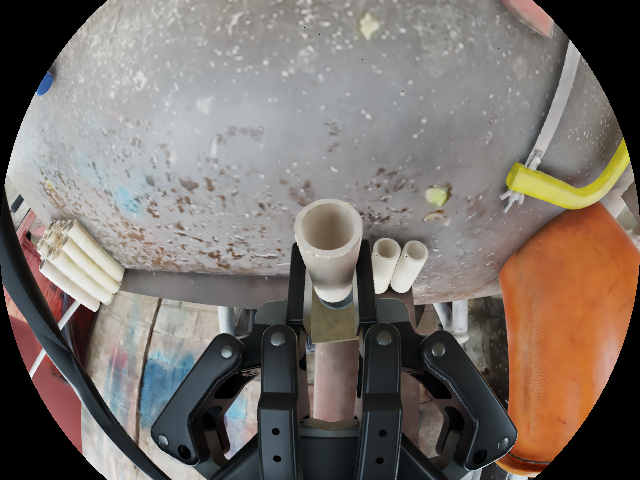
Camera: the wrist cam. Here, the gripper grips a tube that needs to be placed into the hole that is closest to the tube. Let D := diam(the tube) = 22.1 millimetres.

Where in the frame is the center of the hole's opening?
(337, 289)
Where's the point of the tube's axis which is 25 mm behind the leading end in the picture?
(331, 268)
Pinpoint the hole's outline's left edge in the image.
(318, 289)
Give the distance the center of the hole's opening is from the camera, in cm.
15.2 cm
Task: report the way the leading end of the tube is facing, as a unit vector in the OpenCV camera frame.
[0.08, 0.47, 0.88]
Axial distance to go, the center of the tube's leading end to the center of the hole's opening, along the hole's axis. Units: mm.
Can't tell exactly when looking along the axis: roughly 21 to 37 mm. A look from the side would settle it.
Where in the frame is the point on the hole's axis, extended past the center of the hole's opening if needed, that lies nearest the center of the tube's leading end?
(337, 282)
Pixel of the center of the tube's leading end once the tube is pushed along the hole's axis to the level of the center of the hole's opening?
(333, 290)
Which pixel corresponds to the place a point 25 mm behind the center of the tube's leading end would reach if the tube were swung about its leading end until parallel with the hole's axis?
(331, 274)
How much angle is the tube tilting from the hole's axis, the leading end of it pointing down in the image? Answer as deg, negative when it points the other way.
6
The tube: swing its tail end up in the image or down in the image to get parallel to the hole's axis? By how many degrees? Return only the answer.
6° down
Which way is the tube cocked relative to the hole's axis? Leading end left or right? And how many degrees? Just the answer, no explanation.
0°
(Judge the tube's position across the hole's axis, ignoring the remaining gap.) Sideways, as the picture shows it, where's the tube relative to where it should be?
Too far left
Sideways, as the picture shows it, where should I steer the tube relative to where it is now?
Further right
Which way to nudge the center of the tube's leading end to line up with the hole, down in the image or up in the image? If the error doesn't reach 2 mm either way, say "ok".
ok
